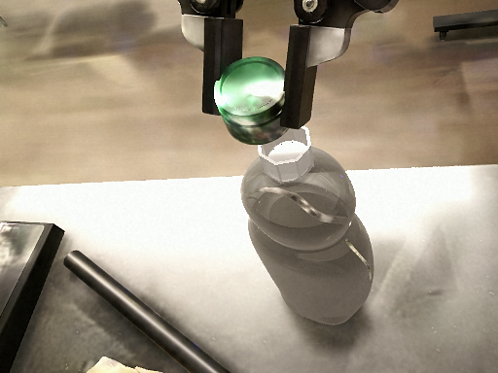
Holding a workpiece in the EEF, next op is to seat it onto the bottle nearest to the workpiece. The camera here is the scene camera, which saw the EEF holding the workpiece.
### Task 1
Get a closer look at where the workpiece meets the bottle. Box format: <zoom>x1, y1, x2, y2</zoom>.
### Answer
<zoom>180, 40, 350, 210</zoom>
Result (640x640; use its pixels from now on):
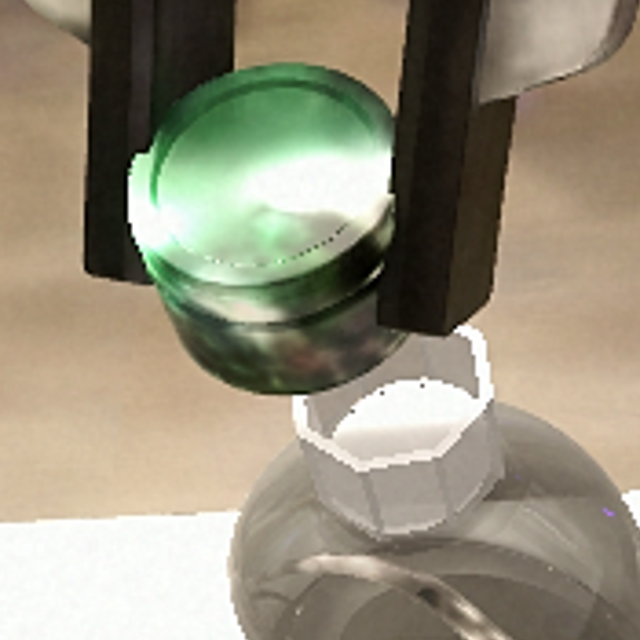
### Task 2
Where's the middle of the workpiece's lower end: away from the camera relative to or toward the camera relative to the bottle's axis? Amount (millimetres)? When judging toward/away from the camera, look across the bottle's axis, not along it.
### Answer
away, 6 mm
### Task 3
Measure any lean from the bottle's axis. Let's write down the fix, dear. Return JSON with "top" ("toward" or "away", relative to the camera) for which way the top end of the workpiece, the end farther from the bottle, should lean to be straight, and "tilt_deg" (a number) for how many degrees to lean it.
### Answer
{"top": "away", "tilt_deg": 3.9}
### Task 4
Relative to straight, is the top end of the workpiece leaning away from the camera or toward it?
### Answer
It leans 3.9 degrees toward the camera.
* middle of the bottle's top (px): (389, 382)
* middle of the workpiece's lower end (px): (299, 284)
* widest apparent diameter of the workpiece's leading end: 266 px
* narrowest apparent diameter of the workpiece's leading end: 212 px
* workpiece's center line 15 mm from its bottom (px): (275, 199)
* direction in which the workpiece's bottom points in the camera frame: [0.19, 0.45, 0.87]
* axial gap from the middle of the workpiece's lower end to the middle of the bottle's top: 14 mm
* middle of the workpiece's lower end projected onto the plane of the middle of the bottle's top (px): (322, 359)
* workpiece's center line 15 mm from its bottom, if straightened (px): (271, 192)
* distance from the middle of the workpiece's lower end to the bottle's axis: 9 mm
